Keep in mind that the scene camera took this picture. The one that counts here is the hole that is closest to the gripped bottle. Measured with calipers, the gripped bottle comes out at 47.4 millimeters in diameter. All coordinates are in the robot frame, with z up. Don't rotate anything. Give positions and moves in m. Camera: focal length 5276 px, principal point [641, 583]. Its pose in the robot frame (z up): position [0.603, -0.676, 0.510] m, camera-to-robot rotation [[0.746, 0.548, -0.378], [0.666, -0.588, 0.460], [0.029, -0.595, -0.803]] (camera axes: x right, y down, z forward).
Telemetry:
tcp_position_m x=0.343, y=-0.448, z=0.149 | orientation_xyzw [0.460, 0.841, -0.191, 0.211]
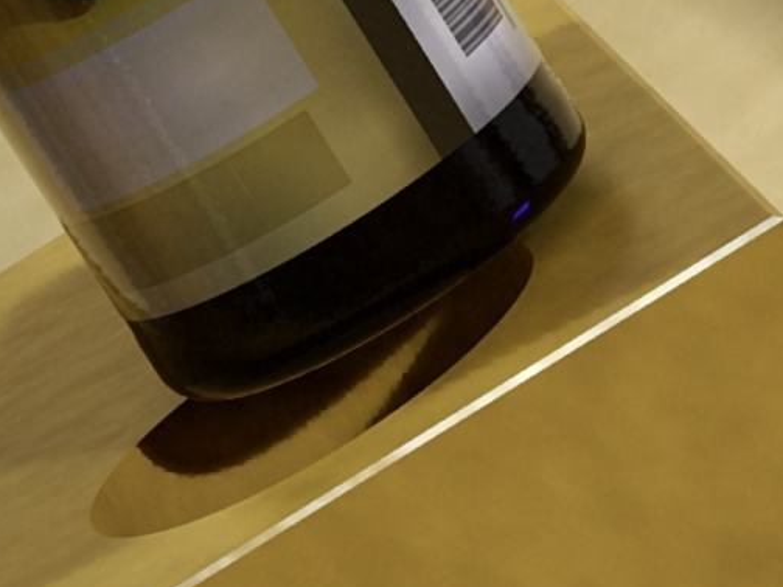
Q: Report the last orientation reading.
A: [0.460, 0.841, -0.191, 0.211]
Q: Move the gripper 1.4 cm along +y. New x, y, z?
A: x=0.343, y=-0.434, z=0.149
